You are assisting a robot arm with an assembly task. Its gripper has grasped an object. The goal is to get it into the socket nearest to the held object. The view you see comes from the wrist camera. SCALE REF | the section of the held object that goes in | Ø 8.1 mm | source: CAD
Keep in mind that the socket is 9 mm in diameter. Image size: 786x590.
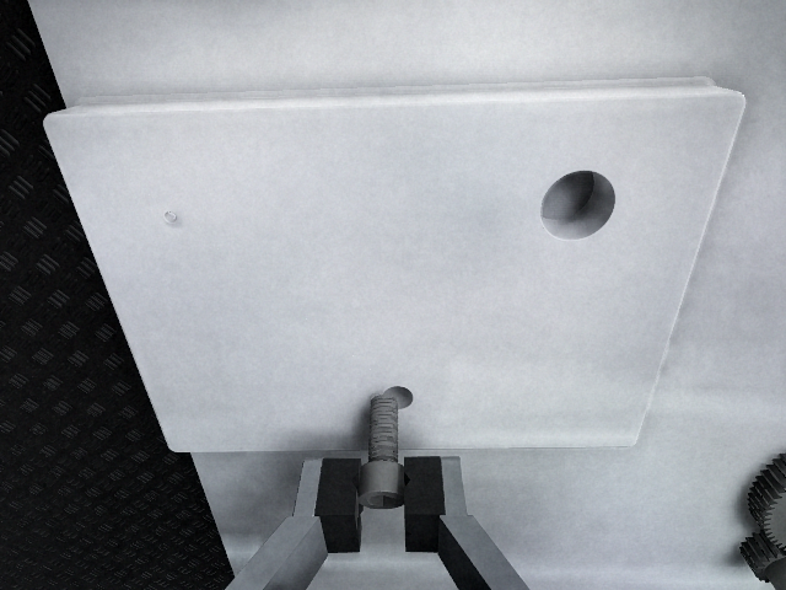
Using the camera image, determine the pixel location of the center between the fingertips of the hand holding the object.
[383, 465]

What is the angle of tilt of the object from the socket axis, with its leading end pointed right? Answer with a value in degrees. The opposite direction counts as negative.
-1

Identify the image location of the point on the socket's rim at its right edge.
[412, 398]

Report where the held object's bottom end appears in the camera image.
[384, 402]

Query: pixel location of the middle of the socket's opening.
[397, 398]

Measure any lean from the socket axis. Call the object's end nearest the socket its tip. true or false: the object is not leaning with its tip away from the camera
true

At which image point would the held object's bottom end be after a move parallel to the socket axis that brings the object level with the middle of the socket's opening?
[384, 397]

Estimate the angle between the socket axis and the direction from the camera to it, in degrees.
43°

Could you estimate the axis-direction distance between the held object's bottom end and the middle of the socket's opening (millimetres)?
1.9 mm

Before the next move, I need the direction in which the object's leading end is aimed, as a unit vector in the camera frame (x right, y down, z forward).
[0.01, -0.73, 0.68]

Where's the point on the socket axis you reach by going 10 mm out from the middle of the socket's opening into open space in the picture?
[397, 423]
